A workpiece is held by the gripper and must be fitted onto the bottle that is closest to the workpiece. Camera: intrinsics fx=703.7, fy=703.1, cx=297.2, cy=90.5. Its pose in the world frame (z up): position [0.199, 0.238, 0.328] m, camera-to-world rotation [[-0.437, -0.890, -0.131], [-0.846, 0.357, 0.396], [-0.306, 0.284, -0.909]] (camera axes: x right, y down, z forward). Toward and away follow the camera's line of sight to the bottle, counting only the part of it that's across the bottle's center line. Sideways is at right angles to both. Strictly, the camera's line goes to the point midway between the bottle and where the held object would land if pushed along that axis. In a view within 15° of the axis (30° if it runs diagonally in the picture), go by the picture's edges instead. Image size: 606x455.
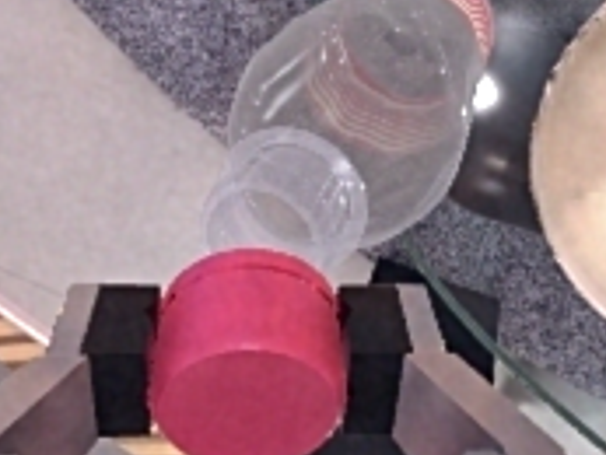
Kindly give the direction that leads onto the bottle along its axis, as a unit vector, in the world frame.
[0.00, 0.00, -1.00]

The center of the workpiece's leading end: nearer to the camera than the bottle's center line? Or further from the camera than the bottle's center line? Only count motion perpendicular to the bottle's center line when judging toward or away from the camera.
further

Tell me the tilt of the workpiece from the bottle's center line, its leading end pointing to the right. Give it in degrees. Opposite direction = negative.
-22.9

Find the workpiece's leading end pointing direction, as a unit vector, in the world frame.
[0.32, 0.22, -0.92]

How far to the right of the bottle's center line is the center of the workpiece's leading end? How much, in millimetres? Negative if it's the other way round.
6.1

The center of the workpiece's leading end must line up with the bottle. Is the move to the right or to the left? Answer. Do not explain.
left

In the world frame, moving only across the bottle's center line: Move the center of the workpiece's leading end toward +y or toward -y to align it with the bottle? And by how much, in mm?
1.5 mm -y

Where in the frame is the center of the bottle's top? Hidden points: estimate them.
(259, 243)

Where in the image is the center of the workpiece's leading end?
(250, 317)

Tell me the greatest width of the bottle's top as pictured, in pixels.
138

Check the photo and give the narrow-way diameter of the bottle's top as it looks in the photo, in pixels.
113

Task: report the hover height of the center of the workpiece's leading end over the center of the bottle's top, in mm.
11.3

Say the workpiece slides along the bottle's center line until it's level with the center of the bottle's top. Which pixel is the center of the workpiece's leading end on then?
(272, 282)
